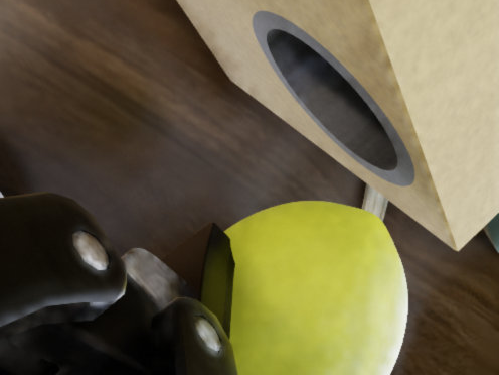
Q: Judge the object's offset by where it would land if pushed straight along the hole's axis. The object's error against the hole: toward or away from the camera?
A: Toward
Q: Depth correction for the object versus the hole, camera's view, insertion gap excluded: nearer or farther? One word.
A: farther
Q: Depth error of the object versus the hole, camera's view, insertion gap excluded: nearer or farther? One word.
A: nearer
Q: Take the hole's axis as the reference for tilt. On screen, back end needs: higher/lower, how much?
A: Higher, 4°
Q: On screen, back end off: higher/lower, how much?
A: Lower, 4°
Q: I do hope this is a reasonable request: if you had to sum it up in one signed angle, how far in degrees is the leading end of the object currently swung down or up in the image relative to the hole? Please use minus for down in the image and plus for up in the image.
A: +4°
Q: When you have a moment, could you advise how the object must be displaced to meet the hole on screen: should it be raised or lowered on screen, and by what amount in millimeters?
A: Raised, 28 mm
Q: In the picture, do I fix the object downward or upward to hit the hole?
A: Fix it upward in the picture.
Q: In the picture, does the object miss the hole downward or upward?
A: It misses downward in the picture.
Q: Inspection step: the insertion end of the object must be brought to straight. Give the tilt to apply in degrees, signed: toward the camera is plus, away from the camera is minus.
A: 7°
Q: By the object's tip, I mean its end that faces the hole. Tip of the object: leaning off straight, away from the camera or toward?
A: Away
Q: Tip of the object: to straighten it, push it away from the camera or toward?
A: Toward
